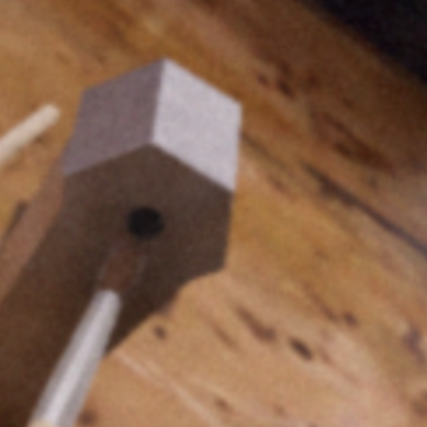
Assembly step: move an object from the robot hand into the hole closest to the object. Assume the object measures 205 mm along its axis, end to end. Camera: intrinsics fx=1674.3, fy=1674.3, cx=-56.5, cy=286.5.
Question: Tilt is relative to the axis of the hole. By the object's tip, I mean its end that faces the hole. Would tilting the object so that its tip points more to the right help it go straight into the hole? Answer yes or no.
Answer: no

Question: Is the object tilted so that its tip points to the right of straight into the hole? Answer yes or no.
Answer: yes

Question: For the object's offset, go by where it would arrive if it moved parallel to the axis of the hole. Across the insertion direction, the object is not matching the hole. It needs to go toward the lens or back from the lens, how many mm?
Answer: Toward the lens, 2 mm.

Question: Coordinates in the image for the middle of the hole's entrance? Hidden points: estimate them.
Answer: (144, 223)

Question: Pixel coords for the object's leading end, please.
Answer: (135, 241)

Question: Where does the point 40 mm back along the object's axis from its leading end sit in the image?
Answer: (70, 382)

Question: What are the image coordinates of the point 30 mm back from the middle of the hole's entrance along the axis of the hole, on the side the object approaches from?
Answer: (128, 329)

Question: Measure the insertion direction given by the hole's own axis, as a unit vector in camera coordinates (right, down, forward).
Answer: [0.18, -0.59, 0.79]

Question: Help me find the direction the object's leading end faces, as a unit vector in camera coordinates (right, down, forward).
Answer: [0.33, -0.56, 0.76]

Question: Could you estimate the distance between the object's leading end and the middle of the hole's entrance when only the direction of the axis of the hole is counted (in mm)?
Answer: 3 mm

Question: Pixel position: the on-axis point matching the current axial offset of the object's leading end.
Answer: (143, 232)

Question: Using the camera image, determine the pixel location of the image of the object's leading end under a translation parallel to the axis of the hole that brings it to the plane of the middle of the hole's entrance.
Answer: (136, 232)

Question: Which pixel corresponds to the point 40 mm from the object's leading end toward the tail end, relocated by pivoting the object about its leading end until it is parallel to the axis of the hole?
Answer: (111, 390)
